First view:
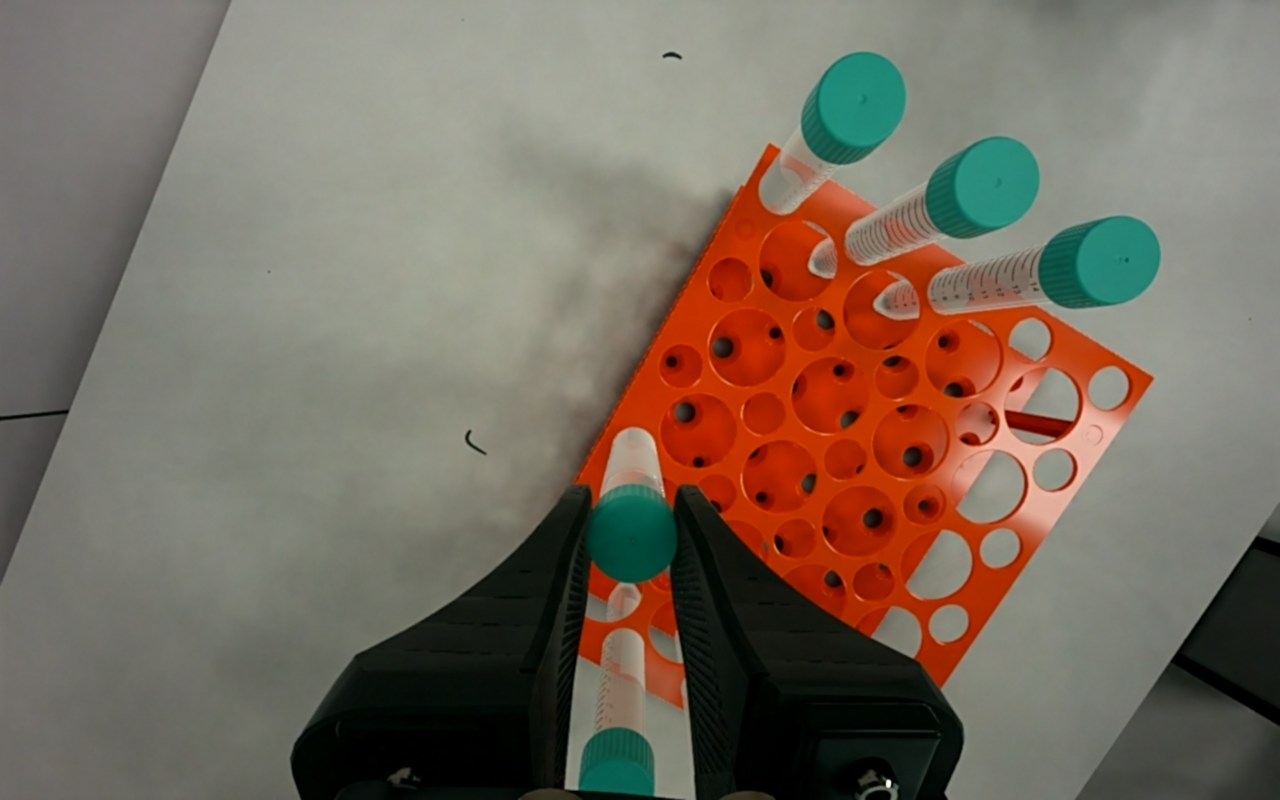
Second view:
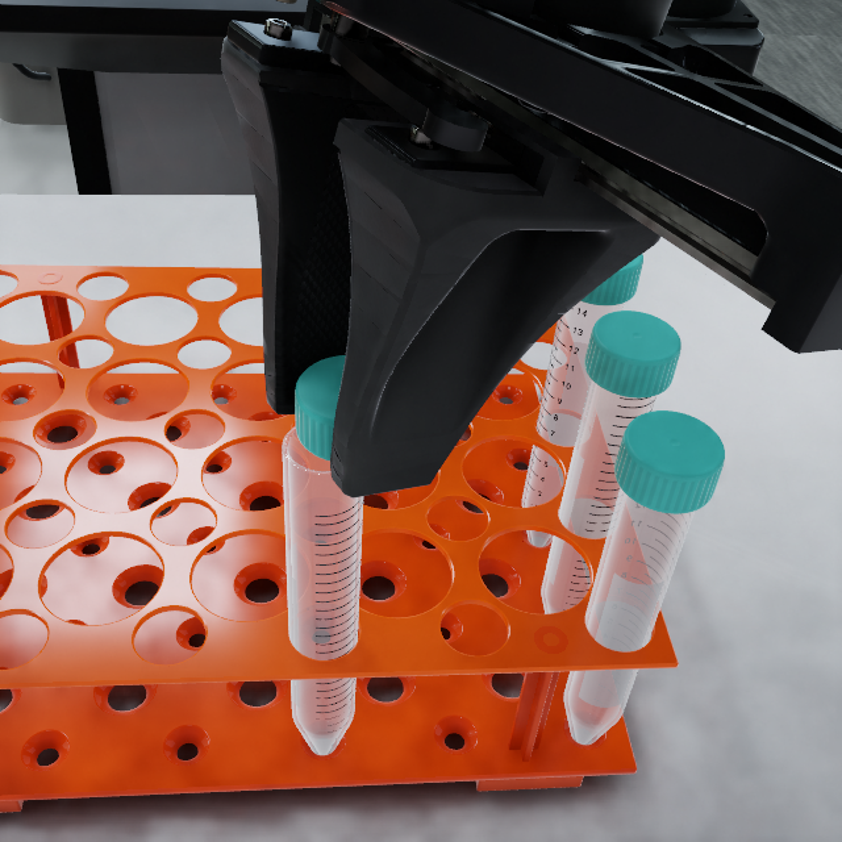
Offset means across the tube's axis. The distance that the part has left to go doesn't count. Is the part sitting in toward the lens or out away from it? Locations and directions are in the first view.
out
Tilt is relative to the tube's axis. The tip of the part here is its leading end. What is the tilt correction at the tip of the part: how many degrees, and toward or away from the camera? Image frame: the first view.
2.4° toward the camera
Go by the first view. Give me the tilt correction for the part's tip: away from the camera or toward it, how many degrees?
Toward the camera, 2.4°
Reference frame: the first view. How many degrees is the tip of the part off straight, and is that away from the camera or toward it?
2.4°, away from the camera
